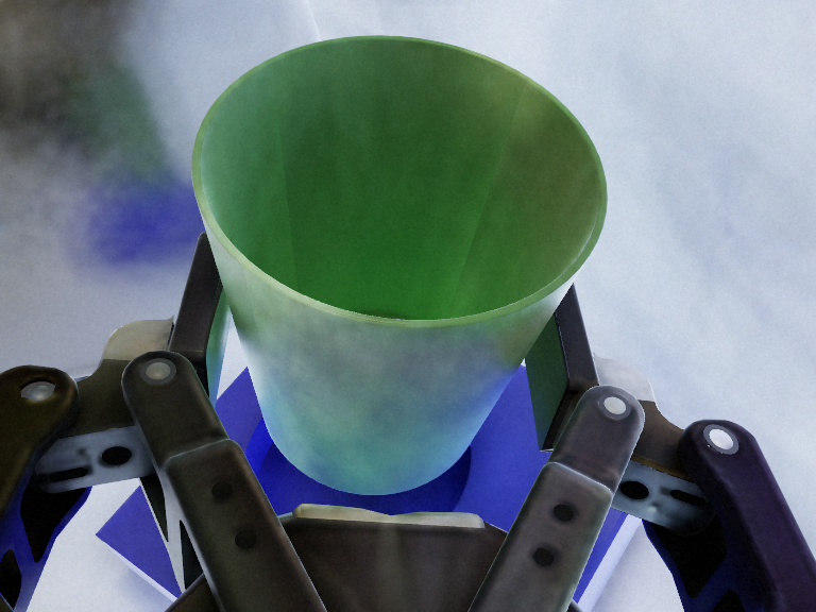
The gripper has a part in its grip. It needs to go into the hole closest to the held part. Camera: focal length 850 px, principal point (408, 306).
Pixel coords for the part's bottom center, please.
(371, 398)
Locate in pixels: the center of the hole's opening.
(355, 456)
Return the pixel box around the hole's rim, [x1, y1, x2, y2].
[242, 360, 471, 569]
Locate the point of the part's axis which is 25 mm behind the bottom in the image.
(379, 343)
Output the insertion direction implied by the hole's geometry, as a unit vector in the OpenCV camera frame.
[0.14, 0.62, 0.77]
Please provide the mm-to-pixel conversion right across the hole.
3.8
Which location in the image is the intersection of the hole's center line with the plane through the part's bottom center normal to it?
(348, 438)
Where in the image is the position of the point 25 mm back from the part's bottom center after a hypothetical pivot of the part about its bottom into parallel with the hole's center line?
(352, 342)
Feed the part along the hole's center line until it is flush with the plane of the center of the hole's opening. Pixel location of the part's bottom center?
(377, 416)
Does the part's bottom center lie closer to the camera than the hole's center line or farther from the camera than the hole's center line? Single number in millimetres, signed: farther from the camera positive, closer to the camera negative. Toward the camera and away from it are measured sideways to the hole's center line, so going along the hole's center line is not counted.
+9
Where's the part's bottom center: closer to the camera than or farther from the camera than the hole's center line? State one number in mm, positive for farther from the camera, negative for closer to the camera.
+9
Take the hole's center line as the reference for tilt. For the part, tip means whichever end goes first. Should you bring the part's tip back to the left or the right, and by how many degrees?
The right, 14°
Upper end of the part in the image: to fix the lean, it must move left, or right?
left
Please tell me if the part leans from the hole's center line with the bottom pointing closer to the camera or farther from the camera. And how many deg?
5 degrees farther
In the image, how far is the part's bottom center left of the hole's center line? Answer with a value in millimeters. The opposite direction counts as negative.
-9
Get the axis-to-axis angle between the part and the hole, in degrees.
15
